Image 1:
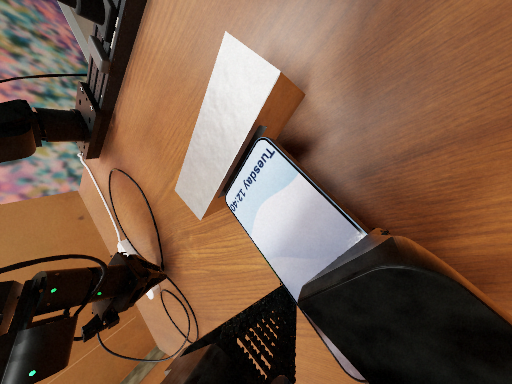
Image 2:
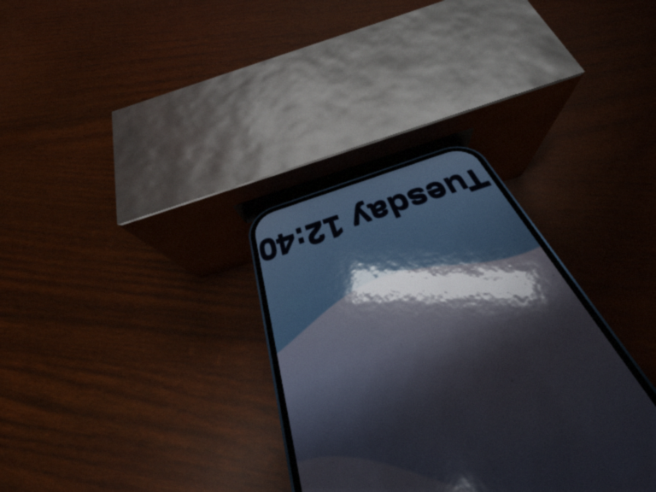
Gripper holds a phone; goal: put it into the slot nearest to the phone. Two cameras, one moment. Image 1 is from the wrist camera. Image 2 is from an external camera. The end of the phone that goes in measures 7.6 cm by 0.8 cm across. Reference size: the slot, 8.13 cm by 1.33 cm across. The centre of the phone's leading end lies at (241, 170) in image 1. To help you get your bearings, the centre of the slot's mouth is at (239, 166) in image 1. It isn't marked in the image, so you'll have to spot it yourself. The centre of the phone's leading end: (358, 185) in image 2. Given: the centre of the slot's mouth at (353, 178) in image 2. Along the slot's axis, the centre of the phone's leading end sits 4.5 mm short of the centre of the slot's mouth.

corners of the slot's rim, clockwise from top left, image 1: (259, 125), (267, 126), (226, 194), (217, 198)
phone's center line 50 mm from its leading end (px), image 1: (278, 214)
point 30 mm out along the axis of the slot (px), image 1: (262, 189)
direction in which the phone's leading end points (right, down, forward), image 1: [-0.59, -0.72, 0.35]
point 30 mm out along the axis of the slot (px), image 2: (383, 257)
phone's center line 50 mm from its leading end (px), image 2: (417, 325)
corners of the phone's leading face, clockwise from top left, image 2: (257, 210), (458, 142), (455, 160), (266, 224)
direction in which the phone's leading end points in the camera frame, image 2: [-0.25, -0.79, 0.56]
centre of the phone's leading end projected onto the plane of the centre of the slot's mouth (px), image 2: (354, 174)
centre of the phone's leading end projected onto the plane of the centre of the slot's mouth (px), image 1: (238, 166)
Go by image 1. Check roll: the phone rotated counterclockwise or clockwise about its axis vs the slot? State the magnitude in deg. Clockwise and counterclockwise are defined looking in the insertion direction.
counterclockwise, 1 degree
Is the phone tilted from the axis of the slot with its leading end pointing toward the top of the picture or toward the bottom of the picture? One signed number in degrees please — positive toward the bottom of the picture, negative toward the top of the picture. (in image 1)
-5
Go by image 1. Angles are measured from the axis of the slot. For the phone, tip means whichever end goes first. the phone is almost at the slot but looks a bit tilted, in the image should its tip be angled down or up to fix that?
its tip should be angled down.
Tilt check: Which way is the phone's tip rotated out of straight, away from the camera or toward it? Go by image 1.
The tip is rotated 9° away from the camera.
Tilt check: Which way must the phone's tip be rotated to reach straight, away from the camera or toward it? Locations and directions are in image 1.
The tip must be rotated 9° toward the camera.
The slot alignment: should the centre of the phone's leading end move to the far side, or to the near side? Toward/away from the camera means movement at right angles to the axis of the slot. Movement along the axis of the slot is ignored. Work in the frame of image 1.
far side
